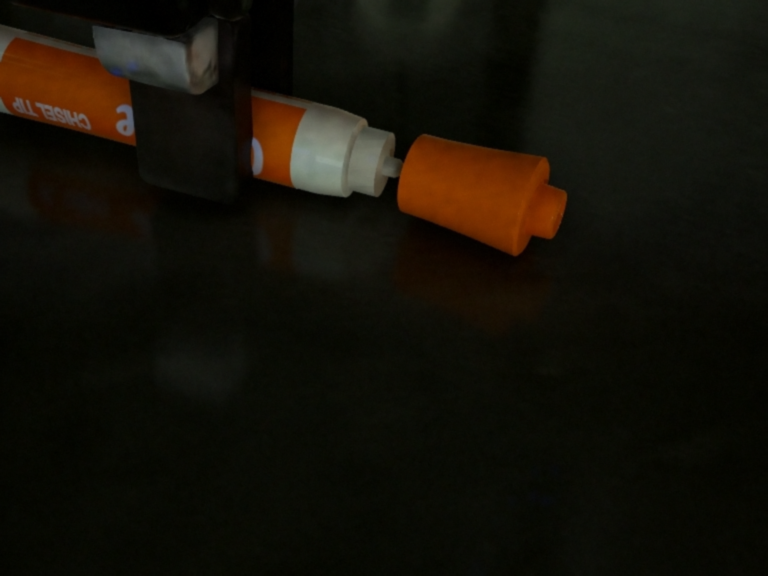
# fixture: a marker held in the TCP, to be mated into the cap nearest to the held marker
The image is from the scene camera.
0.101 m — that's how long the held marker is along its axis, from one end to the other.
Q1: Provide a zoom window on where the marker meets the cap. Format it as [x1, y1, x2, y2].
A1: [180, 30, 480, 330]
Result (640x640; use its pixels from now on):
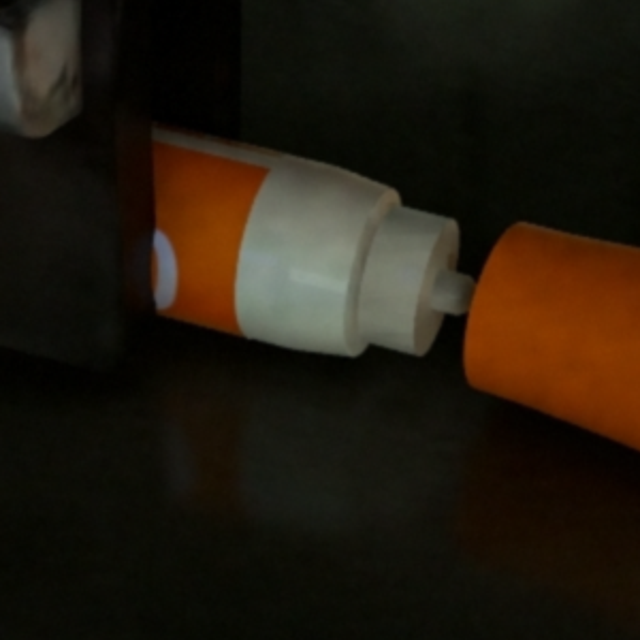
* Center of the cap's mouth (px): x=500, y=306
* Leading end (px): x=477, y=299
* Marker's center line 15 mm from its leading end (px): x=322, y=259
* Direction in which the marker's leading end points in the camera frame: [0.95, 0.27, -0.19]
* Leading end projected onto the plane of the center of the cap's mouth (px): x=500, y=305
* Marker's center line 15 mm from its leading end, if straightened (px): x=331, y=256
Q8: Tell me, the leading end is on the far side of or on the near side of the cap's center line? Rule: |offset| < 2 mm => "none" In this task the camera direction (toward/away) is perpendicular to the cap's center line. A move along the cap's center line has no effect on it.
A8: none
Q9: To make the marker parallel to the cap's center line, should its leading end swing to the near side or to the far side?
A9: Near side
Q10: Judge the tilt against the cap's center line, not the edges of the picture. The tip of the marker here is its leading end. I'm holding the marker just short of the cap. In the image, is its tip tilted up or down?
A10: Up
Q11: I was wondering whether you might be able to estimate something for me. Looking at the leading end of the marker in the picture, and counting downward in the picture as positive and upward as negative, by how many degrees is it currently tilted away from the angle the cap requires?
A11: -2°
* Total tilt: 8°
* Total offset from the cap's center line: 0.1 mm
